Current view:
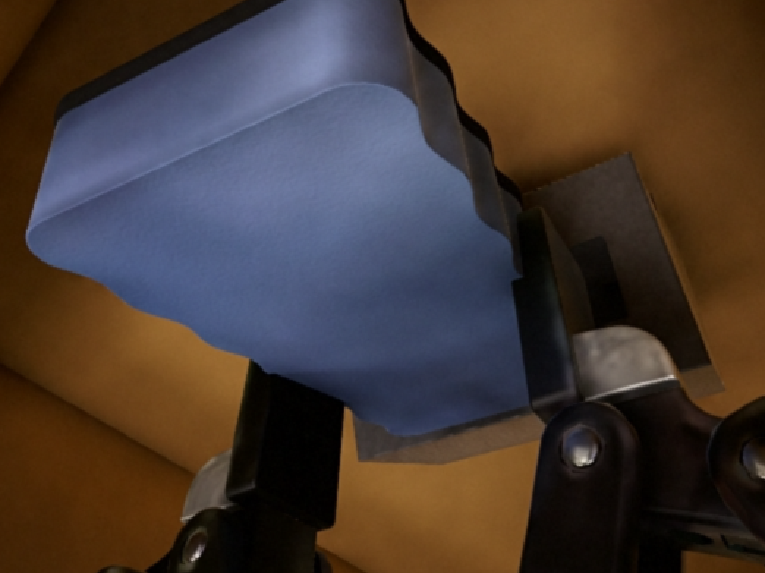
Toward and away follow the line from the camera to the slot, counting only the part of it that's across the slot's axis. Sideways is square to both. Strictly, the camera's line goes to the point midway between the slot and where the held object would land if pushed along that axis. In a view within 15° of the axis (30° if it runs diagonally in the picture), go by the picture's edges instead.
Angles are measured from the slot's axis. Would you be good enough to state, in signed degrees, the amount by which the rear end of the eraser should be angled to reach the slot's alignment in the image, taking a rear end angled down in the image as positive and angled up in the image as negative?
+9°
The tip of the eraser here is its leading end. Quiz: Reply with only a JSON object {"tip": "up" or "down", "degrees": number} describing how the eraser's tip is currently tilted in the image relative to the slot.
{"tip": "down", "degrees": 9}
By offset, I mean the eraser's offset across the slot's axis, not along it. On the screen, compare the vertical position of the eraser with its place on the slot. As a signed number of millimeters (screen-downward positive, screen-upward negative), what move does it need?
-17.4 mm
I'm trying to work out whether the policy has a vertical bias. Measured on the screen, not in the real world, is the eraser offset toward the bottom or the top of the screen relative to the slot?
Bottom
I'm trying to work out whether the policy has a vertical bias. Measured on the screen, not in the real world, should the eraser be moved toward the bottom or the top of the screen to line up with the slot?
Top
